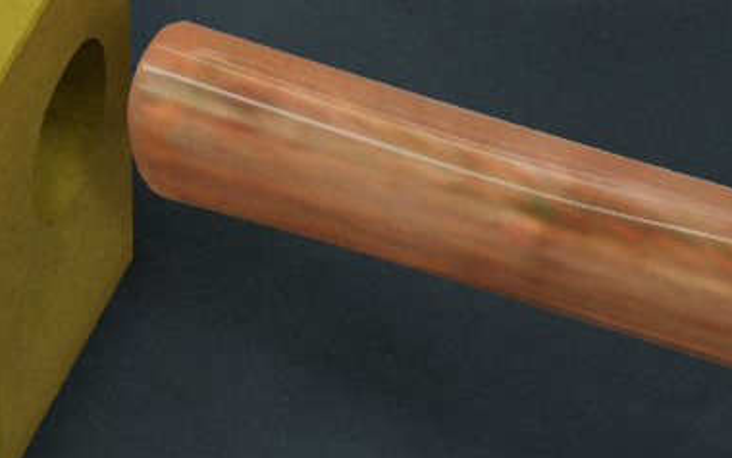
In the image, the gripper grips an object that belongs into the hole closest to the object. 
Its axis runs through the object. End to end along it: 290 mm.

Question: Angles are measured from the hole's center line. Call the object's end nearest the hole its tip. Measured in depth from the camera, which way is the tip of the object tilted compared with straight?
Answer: Away from the camera
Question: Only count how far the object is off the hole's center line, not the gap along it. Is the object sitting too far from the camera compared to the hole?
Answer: No
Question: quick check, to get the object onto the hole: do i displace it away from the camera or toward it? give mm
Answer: away from the camera, 4.1 mm
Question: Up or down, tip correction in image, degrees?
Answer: Up 3°
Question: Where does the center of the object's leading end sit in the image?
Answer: [164, 107]
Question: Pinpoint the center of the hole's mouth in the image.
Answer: [69, 133]
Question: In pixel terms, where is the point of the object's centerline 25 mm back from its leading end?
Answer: [317, 153]
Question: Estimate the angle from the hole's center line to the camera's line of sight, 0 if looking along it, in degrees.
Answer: 75
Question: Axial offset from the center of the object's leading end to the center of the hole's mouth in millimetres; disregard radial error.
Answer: 12.8 mm
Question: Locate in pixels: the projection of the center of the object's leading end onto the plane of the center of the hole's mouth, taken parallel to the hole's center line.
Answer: [82, 77]
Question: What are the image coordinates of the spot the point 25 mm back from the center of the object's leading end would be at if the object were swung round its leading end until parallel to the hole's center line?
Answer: [325, 166]
